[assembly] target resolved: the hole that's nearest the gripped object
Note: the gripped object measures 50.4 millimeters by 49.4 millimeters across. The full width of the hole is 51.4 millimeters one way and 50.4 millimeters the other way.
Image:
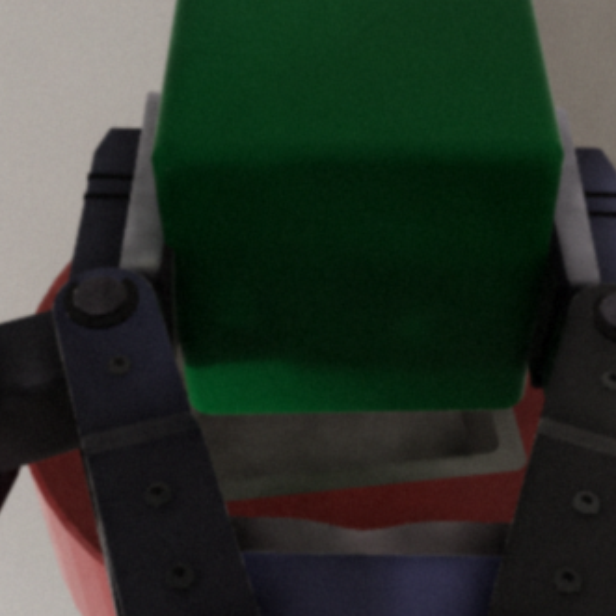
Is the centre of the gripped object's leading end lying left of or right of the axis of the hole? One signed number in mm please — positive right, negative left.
+3.2
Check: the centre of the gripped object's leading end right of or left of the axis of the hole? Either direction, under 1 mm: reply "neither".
right
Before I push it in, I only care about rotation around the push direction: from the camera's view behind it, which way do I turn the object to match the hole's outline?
Counterclockwise
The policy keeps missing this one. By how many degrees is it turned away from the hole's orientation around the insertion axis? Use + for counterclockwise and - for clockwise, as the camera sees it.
-7°
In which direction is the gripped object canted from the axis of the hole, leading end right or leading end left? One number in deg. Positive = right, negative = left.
+1
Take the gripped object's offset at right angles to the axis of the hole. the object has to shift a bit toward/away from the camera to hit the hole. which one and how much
away, 7.6 mm
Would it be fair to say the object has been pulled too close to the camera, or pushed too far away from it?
pulled
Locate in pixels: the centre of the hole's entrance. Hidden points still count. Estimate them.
[334, 350]
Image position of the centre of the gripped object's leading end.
[354, 294]
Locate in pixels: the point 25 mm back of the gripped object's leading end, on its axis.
[354, 177]
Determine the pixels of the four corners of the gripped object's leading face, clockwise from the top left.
[212, 191], [490, 189], [523, 416], [190, 420]
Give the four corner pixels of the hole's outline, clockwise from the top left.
[188, 262], [445, 241], [503, 452], [200, 483]
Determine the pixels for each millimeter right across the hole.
5.6
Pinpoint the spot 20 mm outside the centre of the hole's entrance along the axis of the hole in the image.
[335, 272]
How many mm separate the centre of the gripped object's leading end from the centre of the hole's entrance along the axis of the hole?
22.7 mm
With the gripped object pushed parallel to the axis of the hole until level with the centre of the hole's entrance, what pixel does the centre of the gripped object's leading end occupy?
[352, 383]
